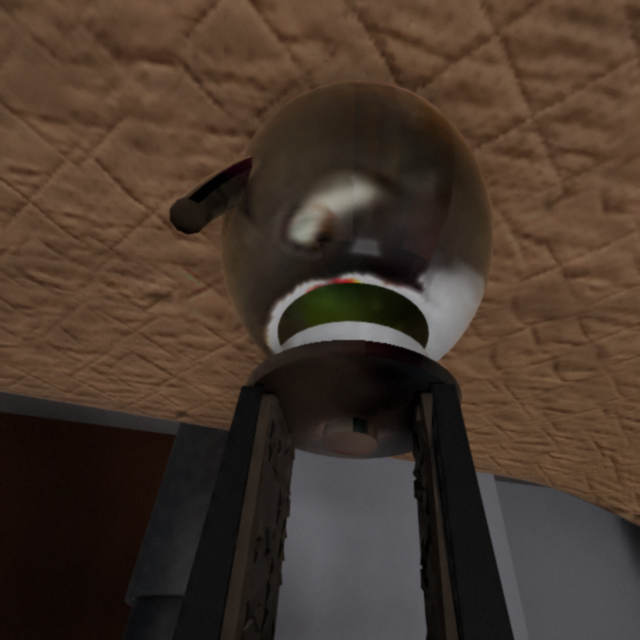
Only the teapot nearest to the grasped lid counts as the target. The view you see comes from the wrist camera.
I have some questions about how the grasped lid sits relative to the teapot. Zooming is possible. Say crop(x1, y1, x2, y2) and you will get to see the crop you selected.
crop(230, 180, 620, 570)
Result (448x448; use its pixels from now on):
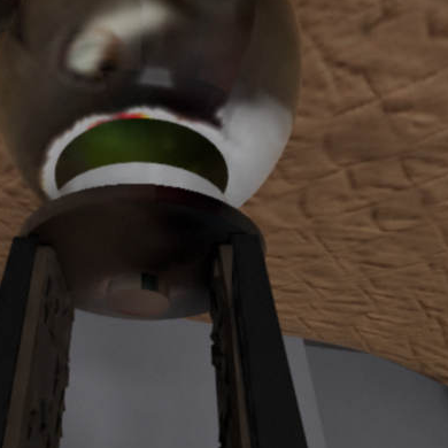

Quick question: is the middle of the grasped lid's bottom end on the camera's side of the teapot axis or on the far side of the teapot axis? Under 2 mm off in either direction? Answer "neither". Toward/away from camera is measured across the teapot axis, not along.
Camera's side

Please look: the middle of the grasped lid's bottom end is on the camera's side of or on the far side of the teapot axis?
Camera's side

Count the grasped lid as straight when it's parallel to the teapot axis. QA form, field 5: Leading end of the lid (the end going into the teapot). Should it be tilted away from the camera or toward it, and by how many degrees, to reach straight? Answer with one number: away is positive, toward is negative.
3°

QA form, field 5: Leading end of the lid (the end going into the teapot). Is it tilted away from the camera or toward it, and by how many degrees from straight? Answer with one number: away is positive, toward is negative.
-3°
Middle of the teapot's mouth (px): [140, 182]
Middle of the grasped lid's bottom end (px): [139, 219]
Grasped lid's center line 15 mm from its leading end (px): [138, 289]
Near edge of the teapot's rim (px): [141, 117]
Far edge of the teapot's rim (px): [139, 232]
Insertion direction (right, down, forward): [0.06, -0.73, 0.68]
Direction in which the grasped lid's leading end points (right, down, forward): [0.07, -0.76, 0.65]
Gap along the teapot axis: 15.7 mm
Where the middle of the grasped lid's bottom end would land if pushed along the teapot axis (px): [140, 162]
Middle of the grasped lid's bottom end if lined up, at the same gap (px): [139, 239]
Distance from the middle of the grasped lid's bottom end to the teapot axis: 6.8 mm
